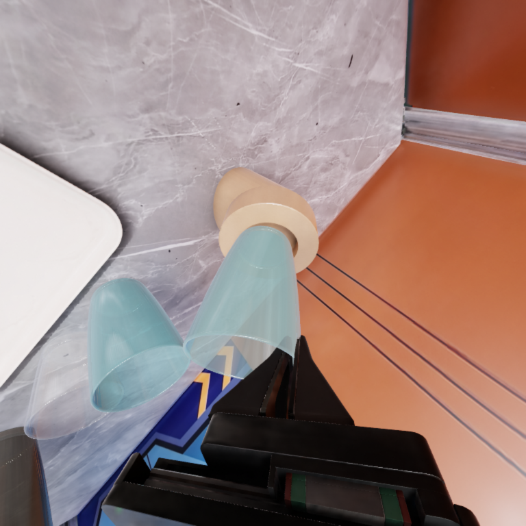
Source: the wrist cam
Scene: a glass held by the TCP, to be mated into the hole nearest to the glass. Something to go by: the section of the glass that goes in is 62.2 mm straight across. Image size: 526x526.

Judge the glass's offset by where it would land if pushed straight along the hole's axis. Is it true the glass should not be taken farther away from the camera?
No
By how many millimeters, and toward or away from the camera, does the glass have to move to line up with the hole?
7.6 mm away from the camera.
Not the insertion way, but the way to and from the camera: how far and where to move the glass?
7.6 mm farther from the camera
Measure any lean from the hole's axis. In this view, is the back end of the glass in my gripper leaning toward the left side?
Yes
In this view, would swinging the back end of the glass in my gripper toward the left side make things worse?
Yes
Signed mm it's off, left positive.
4.2 mm
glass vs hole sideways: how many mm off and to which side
4.2 mm, left
